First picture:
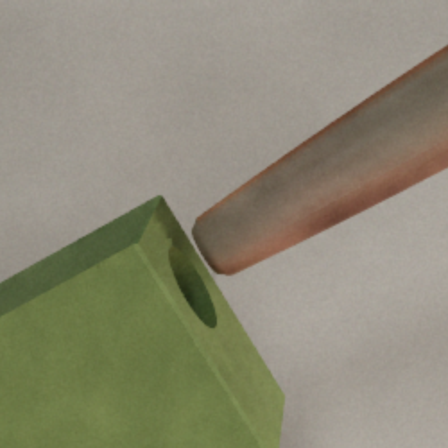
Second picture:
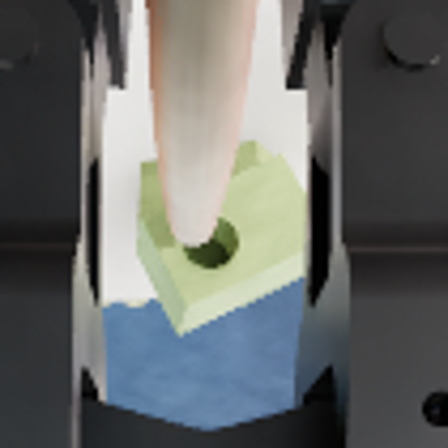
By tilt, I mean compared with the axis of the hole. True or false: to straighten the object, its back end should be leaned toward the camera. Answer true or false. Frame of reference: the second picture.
true
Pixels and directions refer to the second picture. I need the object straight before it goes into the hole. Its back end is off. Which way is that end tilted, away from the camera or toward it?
Away from the camera.
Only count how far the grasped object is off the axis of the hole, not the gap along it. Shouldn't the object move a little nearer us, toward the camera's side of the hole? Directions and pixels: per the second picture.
Yes
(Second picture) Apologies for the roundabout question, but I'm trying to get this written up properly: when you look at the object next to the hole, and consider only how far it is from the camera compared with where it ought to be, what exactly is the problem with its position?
It's too far from the camera
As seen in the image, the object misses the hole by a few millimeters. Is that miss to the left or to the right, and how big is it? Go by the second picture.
To the left, 4.6 mm
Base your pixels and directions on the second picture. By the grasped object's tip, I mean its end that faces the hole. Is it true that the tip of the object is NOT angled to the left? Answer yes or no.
yes
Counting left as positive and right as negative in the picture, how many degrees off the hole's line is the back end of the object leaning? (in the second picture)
4°
